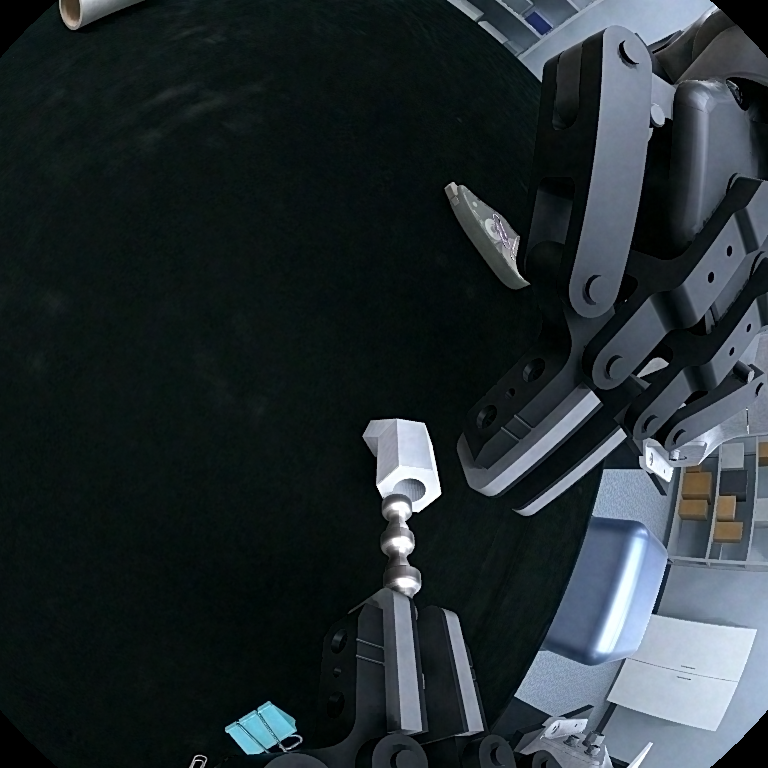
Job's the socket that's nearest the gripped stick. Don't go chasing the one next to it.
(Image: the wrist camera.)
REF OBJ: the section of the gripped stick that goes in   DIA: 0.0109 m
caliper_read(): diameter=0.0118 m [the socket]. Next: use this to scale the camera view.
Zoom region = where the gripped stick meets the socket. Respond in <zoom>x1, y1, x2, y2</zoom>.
<zoom>320, 450, 460, 590</zoom>
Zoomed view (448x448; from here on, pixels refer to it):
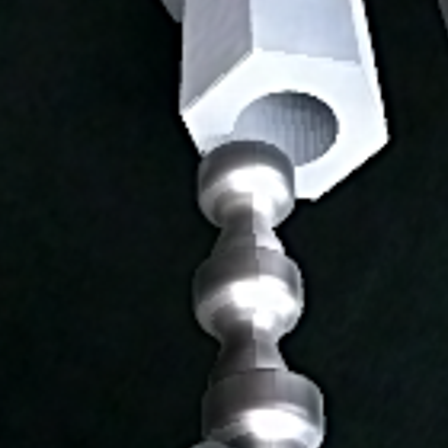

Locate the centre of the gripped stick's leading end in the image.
x=246, y=172

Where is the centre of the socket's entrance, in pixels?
x=286, y=130

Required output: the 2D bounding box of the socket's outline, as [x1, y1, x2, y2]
[233, 90, 338, 168]

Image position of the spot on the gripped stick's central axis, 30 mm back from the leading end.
x=250, y=389

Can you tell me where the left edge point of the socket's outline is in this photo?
x=233, y=133

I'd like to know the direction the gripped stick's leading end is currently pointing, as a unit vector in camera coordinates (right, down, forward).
[0.01, -0.42, 0.91]

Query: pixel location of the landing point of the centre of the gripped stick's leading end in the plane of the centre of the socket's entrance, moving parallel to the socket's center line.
x=245, y=159

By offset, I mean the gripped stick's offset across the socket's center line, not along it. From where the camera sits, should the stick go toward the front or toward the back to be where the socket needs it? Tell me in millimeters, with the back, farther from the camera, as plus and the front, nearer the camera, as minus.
-4.1 mm

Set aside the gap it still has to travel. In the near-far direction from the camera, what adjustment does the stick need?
Move it nearer the camera.

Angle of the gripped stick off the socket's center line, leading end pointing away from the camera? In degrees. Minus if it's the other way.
0
